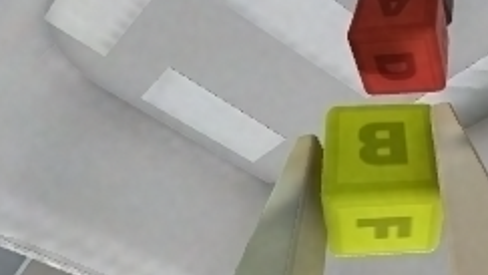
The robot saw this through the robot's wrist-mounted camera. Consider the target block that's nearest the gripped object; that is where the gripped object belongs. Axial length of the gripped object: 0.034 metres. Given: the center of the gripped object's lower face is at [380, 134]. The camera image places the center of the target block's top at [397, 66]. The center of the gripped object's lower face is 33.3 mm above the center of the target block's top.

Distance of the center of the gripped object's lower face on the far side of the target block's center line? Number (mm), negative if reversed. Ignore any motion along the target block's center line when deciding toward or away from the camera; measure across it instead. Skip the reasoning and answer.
0.7

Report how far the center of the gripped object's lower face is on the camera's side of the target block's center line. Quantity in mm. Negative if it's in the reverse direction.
-0.7

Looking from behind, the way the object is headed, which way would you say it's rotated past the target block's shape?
Clockwise.

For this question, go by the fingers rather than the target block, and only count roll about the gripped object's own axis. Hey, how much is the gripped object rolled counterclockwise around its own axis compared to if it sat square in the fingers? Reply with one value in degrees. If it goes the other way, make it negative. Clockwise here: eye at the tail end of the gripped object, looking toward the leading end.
-17

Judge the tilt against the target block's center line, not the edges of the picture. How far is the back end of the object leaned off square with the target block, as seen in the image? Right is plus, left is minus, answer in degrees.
10°

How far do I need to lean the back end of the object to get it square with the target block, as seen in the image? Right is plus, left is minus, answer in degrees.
-10°

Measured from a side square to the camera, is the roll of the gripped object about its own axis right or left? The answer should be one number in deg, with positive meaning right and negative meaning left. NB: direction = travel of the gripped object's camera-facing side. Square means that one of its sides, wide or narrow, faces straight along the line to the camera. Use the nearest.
2
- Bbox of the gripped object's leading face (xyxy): [327, 99, 432, 165]
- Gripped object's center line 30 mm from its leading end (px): [384, 215]
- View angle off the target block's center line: 44°
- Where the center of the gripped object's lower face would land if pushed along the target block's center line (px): [392, 67]
